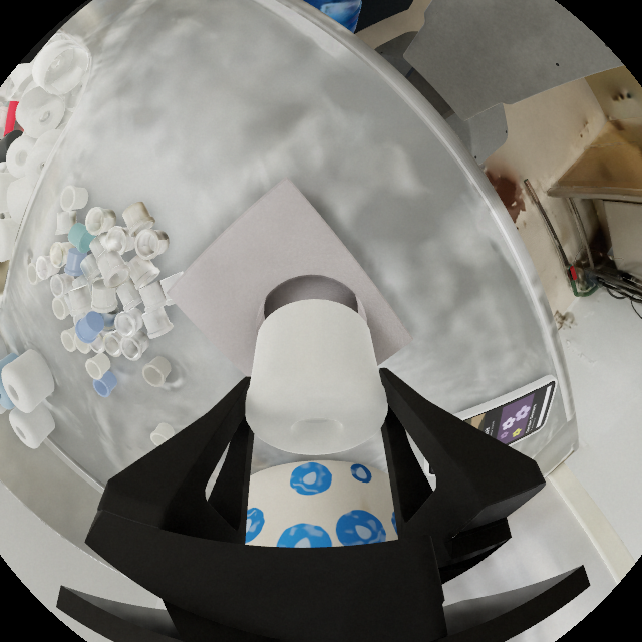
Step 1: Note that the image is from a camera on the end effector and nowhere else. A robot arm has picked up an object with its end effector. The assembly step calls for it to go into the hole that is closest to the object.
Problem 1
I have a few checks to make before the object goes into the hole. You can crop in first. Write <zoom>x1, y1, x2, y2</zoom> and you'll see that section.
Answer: <zoom>180, 200, 450, 470</zoom>
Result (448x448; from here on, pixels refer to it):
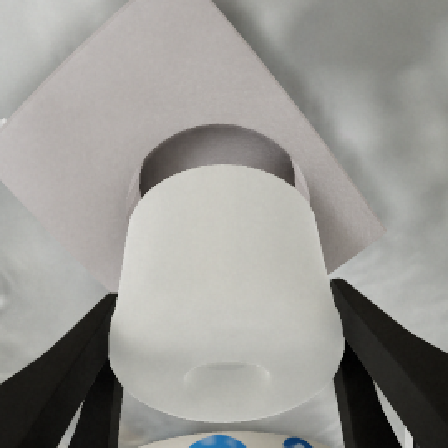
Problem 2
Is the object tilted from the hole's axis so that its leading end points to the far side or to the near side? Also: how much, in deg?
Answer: near side, 18°
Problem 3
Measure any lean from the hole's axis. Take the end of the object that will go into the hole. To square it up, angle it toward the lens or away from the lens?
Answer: Away from the lens
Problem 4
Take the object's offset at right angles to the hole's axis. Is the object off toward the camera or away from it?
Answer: away
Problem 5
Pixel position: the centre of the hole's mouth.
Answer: (218, 216)
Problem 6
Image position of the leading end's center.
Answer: (222, 243)
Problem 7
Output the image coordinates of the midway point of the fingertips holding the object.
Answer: (224, 304)
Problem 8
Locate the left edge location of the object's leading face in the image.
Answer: (129, 245)
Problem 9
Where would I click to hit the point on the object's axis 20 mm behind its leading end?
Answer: (224, 294)
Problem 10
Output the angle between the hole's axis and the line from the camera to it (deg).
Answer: 22°
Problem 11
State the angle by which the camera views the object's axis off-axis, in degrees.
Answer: 44°
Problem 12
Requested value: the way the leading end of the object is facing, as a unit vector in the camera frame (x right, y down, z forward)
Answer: [-0.04, -0.63, 0.78]
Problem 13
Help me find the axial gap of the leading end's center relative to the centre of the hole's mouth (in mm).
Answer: 9.7 mm
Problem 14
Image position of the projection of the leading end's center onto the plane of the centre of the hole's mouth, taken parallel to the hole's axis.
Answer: (222, 229)
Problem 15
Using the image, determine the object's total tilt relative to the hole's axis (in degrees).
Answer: 18°
